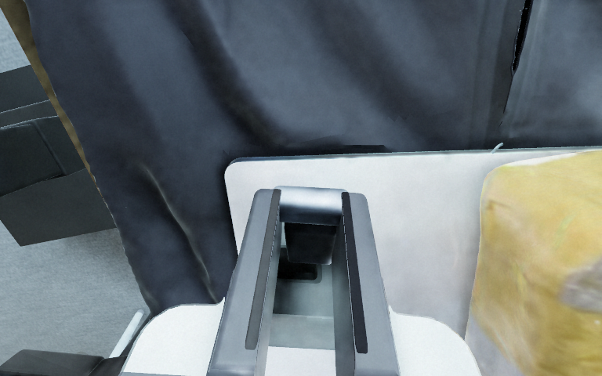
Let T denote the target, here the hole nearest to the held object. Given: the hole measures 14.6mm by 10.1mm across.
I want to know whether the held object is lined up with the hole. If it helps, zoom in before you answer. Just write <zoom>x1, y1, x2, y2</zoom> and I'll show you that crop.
<zoom>220, 130, 370, 280</zoom>
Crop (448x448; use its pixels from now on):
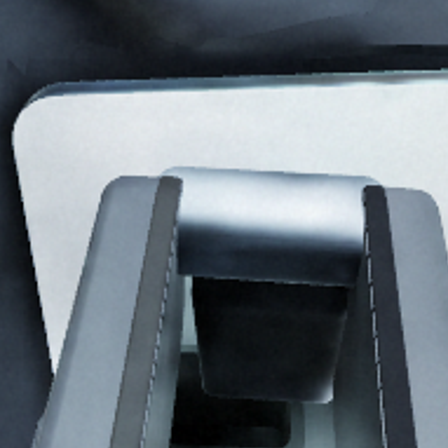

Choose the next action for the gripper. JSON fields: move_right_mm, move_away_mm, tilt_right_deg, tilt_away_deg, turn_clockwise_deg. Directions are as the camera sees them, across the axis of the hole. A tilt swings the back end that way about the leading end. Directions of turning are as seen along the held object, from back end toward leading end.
{"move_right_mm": -5.2, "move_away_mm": -3.3, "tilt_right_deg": 0, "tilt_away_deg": 2, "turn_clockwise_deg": -1}

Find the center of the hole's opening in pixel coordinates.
[216, 397]

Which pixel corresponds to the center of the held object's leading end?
[268, 367]

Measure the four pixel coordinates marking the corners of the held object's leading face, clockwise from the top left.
[208, 327], [333, 334], [334, 410], [199, 401]

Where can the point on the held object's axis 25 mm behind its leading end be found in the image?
[273, 199]

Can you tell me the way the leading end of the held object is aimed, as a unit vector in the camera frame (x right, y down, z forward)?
[0.01, 0.70, 0.71]

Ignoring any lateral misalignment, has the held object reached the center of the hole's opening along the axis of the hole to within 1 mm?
yes

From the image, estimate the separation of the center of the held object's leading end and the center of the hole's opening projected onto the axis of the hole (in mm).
0.2 mm

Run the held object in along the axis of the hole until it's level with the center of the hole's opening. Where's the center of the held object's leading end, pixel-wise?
[268, 368]

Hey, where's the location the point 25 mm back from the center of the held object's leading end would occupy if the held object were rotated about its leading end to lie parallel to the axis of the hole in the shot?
[273, 191]
